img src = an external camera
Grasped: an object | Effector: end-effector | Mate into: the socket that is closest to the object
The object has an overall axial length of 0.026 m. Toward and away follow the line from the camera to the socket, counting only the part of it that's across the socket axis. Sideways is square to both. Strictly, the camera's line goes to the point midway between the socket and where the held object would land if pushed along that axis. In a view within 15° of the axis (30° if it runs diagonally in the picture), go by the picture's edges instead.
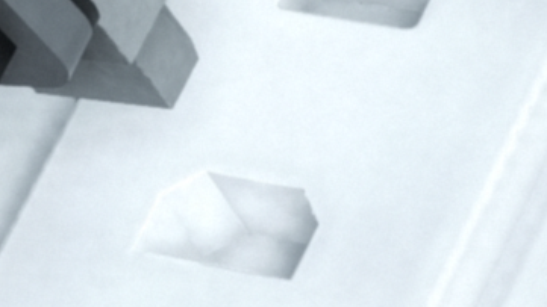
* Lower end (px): (121, 67)
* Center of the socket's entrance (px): (230, 221)
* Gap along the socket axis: 25 mm
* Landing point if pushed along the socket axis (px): (222, 212)
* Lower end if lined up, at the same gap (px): (130, 76)
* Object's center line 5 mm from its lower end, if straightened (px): (100, 36)

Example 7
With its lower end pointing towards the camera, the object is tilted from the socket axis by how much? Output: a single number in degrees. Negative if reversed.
4

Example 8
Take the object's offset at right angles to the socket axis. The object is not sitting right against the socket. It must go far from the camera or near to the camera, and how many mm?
Near to the camera, by 2 mm.

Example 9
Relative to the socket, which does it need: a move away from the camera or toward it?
toward

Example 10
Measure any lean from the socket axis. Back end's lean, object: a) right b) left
b

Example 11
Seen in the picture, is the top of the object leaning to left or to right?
left
